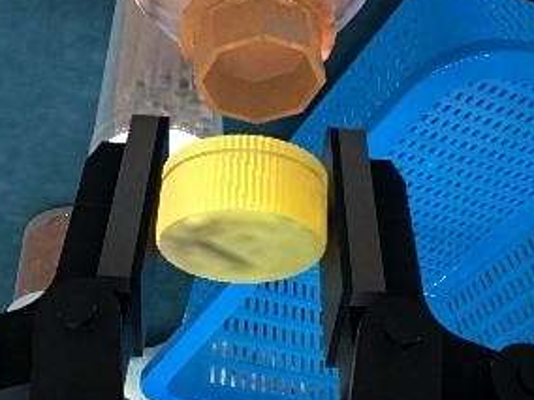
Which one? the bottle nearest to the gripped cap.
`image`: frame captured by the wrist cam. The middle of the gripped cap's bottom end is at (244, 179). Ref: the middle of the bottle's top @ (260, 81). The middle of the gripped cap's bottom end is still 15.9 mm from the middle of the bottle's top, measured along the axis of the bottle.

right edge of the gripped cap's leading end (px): (327, 179)
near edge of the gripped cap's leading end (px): (239, 133)
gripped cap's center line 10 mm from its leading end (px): (242, 229)
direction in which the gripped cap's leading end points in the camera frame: [0.03, -0.76, 0.64]
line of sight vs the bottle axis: 47.3°
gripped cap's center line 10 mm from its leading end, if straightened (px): (247, 225)
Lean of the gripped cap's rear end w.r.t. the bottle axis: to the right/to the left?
left
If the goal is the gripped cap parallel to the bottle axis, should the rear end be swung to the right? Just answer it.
yes
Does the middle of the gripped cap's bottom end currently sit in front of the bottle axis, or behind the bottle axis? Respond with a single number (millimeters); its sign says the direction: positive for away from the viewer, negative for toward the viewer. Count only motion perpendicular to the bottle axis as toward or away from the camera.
8.8
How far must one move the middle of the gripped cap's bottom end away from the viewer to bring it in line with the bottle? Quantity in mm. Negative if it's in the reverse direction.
-8.8
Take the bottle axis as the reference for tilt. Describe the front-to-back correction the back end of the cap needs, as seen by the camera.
Leaning toward the camera
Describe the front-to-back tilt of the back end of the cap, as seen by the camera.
Leaning away from the camera
